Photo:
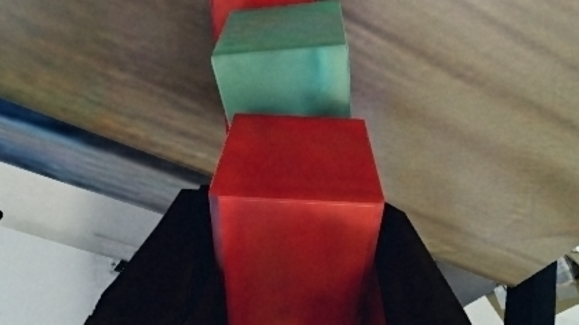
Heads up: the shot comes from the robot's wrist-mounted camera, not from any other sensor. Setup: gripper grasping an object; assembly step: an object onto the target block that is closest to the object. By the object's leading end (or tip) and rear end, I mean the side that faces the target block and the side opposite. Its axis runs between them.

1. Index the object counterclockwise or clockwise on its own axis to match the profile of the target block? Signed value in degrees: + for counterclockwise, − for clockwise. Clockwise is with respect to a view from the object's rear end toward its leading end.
9

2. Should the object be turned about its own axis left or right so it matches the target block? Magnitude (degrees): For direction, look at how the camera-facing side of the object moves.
left, 9°

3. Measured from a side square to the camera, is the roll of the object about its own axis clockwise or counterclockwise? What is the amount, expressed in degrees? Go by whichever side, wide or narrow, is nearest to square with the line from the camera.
0°

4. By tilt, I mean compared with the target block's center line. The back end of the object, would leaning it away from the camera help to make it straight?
Yes

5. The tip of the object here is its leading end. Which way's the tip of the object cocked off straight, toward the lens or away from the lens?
Away

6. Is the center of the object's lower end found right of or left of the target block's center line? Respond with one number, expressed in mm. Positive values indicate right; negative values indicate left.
0.9

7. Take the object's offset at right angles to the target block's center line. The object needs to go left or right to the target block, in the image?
Left

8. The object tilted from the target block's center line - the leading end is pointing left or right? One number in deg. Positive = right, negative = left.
0

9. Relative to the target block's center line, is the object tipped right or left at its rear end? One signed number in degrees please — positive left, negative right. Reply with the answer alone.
0

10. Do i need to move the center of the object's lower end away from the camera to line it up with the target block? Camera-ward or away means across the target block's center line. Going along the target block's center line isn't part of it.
no

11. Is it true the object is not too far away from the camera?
No
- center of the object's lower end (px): [294, 211]
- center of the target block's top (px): [294, 155]
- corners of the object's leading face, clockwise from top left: [233, 112], [365, 117], [341, 287], [242, 282]
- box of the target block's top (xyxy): [207, 43, 356, 231]
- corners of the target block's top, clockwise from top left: [207, 56], [349, 43], [356, 226], [256, 231]
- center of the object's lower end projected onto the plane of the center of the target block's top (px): [295, 197]
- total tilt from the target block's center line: 8°
